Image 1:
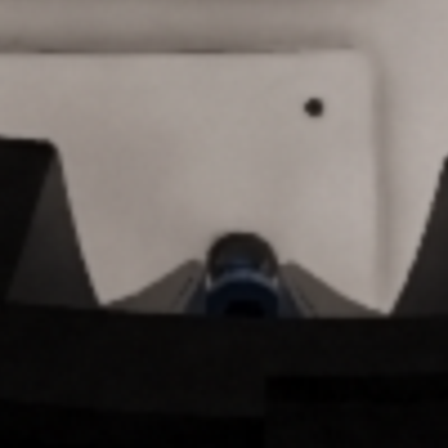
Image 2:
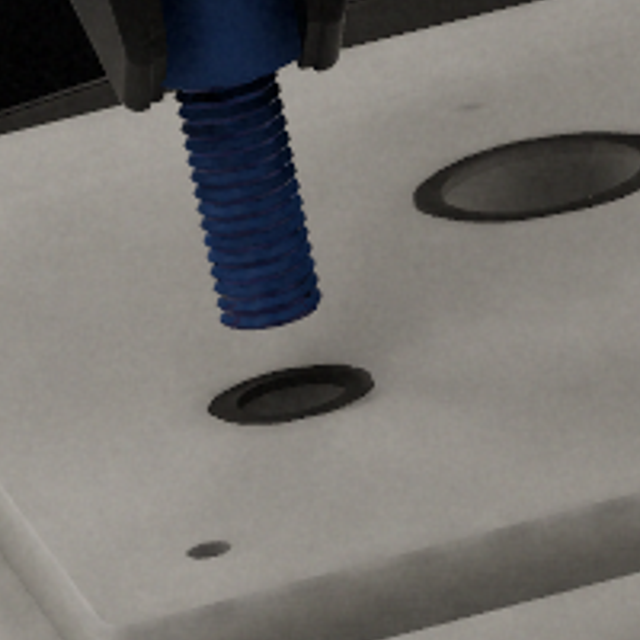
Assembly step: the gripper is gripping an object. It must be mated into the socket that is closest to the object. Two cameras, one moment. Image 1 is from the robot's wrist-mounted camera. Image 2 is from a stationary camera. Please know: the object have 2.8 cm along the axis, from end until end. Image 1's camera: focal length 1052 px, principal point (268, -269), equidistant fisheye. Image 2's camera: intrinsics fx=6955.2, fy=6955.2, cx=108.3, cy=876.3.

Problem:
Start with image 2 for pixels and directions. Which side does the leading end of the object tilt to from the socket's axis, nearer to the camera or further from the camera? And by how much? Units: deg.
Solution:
further, 1 degree
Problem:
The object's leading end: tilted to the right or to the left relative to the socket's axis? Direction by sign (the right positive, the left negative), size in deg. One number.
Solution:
-1
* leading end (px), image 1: (242, 281)
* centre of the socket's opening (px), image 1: (241, 265)
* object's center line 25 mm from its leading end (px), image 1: (240, 312)
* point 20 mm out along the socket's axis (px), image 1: (242, 288)
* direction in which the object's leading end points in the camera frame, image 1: [-0.01, 0.32, 0.95]
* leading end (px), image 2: (271, 313)
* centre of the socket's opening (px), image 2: (291, 394)
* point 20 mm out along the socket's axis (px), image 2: (245, 150)
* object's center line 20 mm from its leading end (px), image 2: (230, 68)
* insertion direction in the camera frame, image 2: [0.19, 0.91, 0.38]
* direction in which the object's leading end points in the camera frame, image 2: [0.17, 0.90, 0.40]
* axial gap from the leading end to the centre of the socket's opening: 6.2 mm
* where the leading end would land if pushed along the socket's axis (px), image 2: (285, 388)
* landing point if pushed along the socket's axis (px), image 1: (242, 274)
